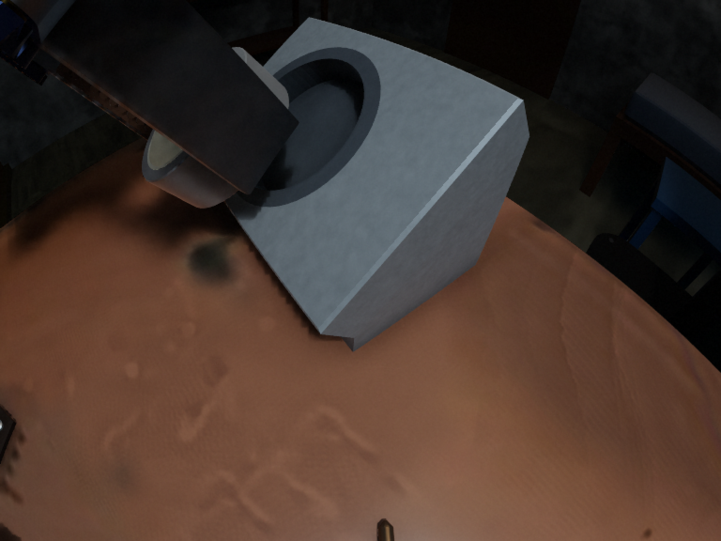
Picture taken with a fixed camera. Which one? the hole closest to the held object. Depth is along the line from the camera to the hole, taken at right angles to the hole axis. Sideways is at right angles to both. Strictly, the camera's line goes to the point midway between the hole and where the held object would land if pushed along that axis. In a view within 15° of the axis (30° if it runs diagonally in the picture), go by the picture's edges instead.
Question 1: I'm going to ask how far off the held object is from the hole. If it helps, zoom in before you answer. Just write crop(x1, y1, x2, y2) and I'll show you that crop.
crop(40, 0, 370, 330)
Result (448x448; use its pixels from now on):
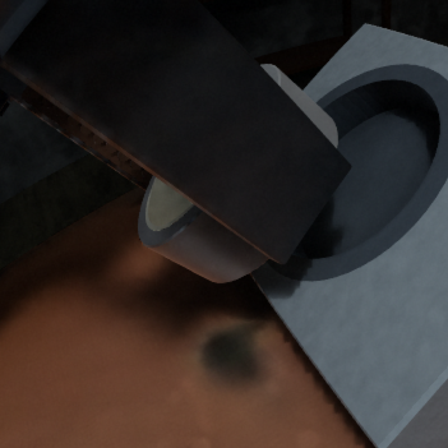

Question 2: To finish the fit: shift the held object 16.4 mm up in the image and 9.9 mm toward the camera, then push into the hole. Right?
No. Swing the held object's back end 3 deg down in the image and 5 deg toward the camera, pivoting on its leading end. Then make that move, and push it straight in.
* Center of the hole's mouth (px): x=345, y=161
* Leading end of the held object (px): x=260, y=191
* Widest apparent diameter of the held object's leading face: 203 px
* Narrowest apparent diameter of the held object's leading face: 90 px
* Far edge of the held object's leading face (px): x=232, y=166
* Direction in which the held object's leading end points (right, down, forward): [0.49, 0.30, 0.82]
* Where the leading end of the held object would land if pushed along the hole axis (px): x=281, y=205
